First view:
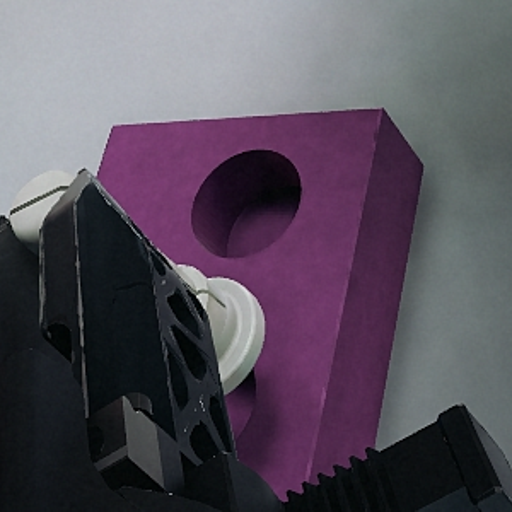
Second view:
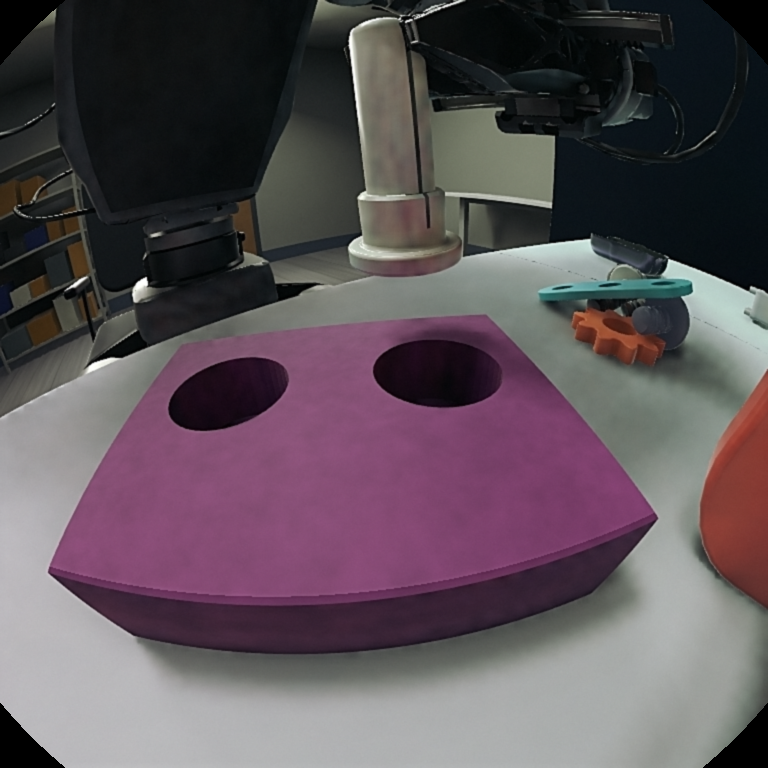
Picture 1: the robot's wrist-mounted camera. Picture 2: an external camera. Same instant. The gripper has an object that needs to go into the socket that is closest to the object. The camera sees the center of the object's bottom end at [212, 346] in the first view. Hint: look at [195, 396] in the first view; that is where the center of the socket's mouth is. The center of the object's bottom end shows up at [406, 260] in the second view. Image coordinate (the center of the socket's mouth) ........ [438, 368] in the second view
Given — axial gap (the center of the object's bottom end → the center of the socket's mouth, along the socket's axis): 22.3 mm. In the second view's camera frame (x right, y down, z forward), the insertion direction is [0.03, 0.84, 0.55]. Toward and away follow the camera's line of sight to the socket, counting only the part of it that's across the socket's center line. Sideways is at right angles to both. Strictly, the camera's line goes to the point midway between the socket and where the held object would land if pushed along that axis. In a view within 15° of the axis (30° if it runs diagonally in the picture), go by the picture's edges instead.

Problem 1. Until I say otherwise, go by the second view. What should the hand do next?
Tilt the object's rear end 2.9° right and 6.7° farther from the camera, pivoting on its leading end. Move the object 8.2 mm right and 14.2 mm closer to the camera. Then slide it straight in.
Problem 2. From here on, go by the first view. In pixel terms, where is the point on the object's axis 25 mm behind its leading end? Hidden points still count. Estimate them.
[143, 289]
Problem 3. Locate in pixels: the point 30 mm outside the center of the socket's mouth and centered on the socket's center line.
[126, 348]
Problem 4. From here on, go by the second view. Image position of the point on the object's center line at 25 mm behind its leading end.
[398, 160]
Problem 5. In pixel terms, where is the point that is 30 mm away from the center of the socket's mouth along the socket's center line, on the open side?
[443, 240]
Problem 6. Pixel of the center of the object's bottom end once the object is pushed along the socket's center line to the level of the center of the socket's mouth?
[406, 340]
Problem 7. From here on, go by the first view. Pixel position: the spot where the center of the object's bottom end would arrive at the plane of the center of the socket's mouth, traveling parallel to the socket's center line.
[259, 383]
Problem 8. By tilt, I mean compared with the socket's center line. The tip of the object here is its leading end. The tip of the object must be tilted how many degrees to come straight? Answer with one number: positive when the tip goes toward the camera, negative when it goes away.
-7.1°
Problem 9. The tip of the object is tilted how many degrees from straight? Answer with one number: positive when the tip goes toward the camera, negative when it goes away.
+7.1°
